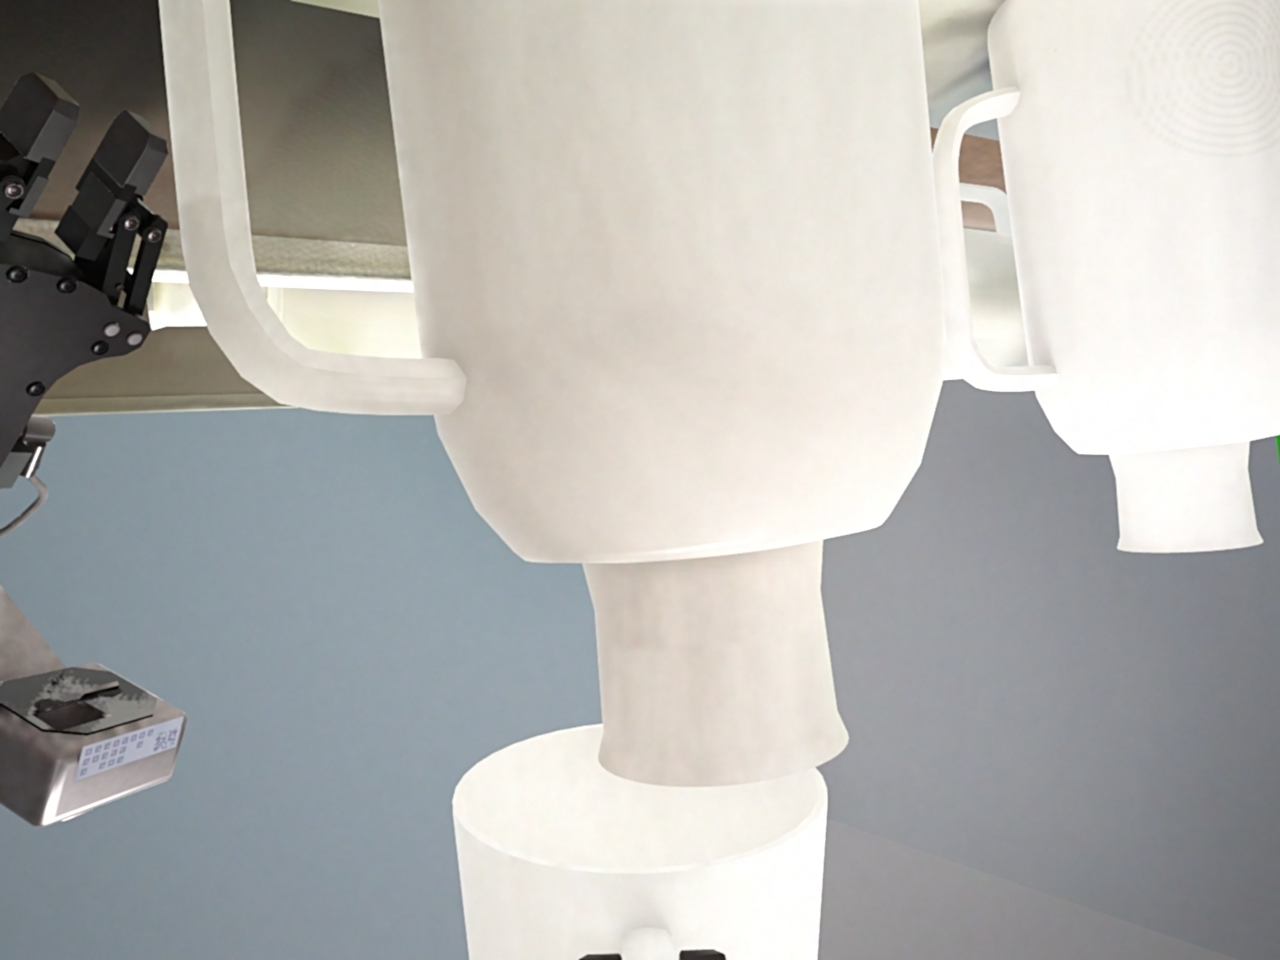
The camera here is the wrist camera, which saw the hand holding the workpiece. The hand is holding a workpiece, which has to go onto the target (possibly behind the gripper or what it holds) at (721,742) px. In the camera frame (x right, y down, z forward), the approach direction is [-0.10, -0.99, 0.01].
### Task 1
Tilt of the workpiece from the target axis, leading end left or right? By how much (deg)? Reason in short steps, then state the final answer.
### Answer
Leading end at (639, 781)
30 mm back along its center line: (642, 899)
If it were straight, that would be at (652, 902)
The difference has a component of 9.9 px left
At about 4.01 px/mm, that's 9.9 / 4.01 = 2.5 mm
Its back end leans asin(2.5 / 30) = 5° that way, so its leading end points right
Answer: right, 5°

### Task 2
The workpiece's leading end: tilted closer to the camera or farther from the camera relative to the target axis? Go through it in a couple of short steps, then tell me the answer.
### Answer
Leading end at (639, 781)
30 mm back along its center line: (642, 899)
If it were straight, that would be at (652, 902)
The difference has a component of 3.2 px farther from the camera
At about 1.93 px/mm, that's 3.2 / 1.93 = 1.7 mm
Its back end leans asin(1.7 / 30) = 3° that way, so its leading end points closer to the camera
Answer: closer

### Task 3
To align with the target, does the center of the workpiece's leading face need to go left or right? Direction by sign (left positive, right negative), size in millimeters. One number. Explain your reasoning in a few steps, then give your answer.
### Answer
Leading end at (639, 781), target at (721, 742)
Gap along the axis ≈ 7.4 mm
Pushed straight on, it lands at (636, 751)
Its miss has a component of 84.9 px left
Scale that way ≈ 4.02 px/mm
Offset = 84.9 / 4.02 = 21.1 mm
Answer: -21.1
